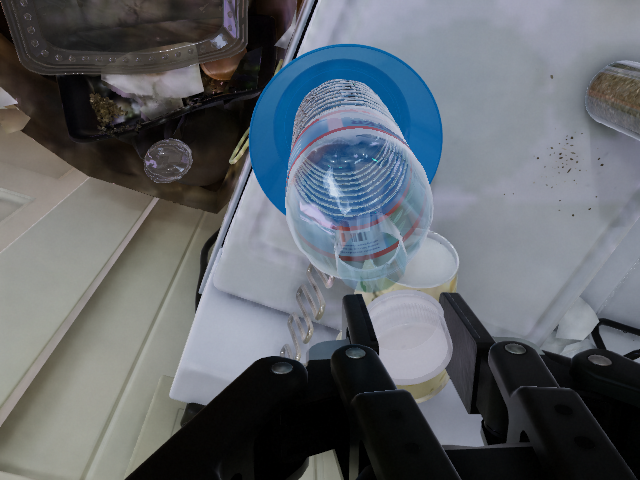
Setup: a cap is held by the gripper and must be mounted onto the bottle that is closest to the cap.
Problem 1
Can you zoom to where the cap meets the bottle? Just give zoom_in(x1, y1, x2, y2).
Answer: zoom_in(280, 180, 490, 390)
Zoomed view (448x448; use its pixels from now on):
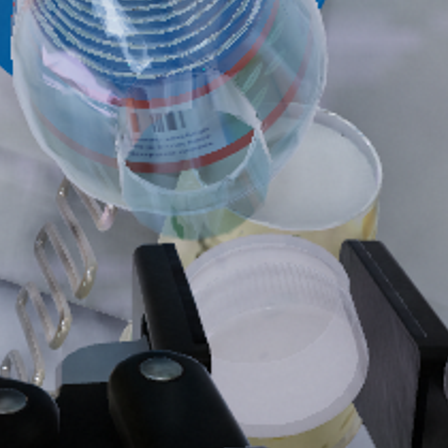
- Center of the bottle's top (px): (196, 176)
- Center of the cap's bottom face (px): (259, 306)
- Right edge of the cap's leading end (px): (350, 284)
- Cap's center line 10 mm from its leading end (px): (270, 352)
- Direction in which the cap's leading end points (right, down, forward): [-0.03, -0.53, 0.85]
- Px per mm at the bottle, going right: 6.3
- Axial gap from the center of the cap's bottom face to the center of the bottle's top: 15.1 mm
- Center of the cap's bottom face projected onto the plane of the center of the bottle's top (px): (243, 253)
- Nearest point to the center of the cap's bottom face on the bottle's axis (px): (209, 225)
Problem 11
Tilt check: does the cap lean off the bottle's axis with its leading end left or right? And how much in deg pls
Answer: 1° right
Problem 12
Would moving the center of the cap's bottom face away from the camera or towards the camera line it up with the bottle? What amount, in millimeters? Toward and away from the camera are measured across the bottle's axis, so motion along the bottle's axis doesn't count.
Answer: 16.5 mm towards
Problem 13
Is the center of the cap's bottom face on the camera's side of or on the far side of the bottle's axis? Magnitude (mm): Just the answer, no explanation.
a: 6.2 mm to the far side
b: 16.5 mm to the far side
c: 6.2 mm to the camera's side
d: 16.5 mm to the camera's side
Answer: b
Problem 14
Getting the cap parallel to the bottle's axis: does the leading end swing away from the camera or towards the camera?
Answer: Away
